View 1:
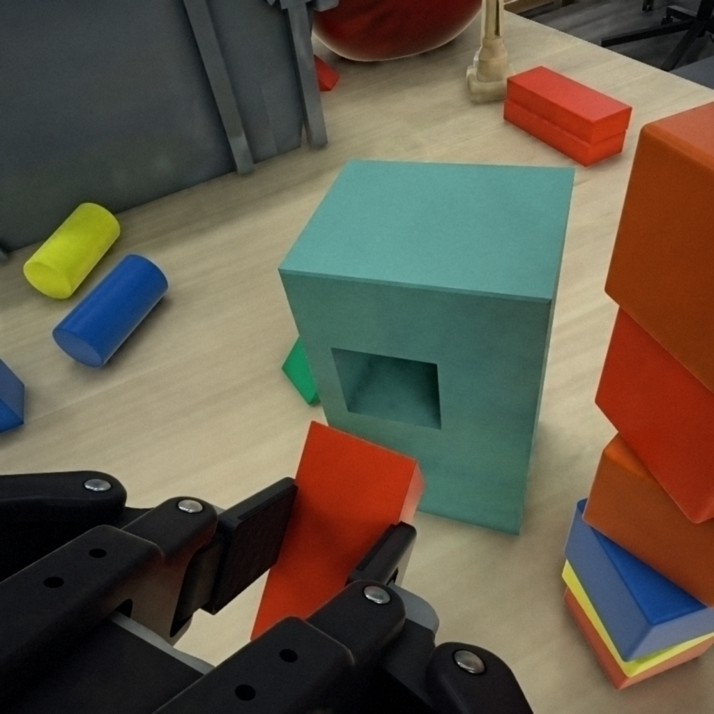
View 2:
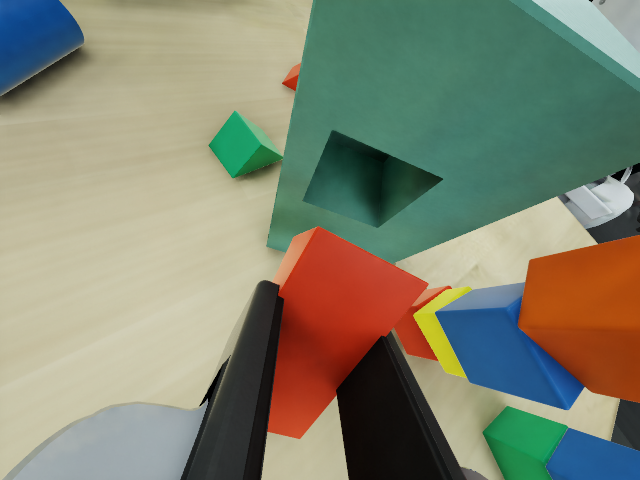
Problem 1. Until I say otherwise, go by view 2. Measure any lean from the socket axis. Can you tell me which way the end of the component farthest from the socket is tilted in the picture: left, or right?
Left
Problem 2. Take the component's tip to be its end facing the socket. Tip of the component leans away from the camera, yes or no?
No
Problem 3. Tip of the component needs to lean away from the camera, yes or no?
Yes
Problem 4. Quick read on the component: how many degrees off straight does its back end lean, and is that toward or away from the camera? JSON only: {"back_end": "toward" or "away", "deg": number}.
{"back_end": "away", "deg": 13}
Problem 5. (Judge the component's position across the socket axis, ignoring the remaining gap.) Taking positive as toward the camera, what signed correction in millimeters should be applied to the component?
+3.8 mm
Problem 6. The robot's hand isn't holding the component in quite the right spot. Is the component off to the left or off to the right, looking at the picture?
It's off to the left.
